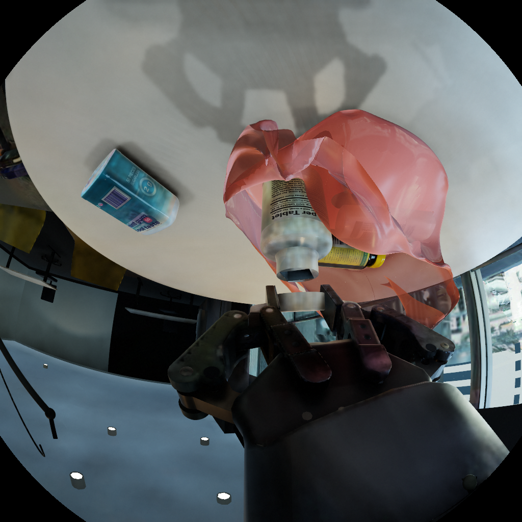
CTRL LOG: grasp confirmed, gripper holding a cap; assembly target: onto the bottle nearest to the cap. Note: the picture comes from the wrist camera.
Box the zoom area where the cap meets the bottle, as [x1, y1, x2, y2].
[250, 230, 350, 330]
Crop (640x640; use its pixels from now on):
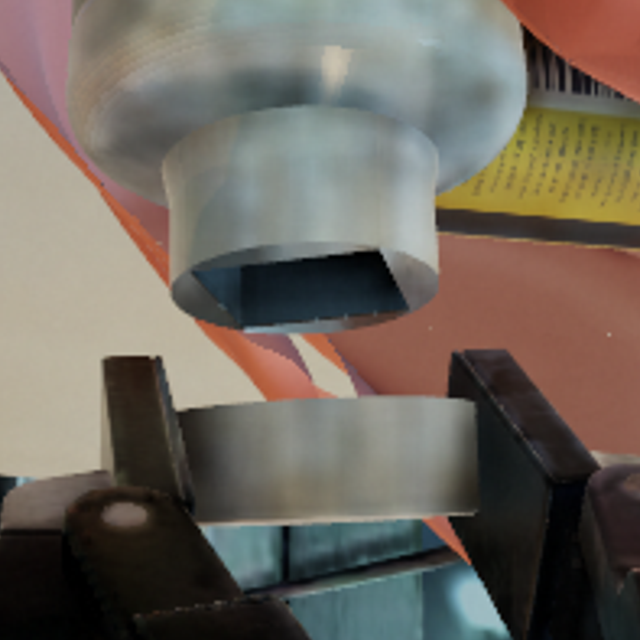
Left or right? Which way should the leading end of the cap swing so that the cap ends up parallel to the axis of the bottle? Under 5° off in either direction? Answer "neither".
neither
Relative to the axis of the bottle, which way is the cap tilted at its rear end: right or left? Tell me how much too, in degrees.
1° right
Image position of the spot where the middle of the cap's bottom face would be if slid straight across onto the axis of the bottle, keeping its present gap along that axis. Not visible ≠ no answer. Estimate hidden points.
(308, 385)
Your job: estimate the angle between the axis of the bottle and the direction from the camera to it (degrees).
70
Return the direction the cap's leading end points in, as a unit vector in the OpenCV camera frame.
[-0.01, -0.97, 0.24]
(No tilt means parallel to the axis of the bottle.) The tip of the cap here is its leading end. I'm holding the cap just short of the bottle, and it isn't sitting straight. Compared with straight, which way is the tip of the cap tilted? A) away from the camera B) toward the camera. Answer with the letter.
B
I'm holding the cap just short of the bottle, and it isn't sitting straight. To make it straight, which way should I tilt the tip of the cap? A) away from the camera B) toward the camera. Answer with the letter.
A
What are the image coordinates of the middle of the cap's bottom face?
(312, 414)
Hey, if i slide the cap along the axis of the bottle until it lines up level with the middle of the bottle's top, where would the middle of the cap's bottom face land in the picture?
(310, 327)
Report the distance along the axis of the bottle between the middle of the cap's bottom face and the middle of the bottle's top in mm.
11.0 mm
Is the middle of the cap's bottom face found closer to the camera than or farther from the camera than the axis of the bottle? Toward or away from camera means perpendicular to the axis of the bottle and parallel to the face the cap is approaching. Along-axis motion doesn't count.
Farther
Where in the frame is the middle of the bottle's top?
(305, 292)
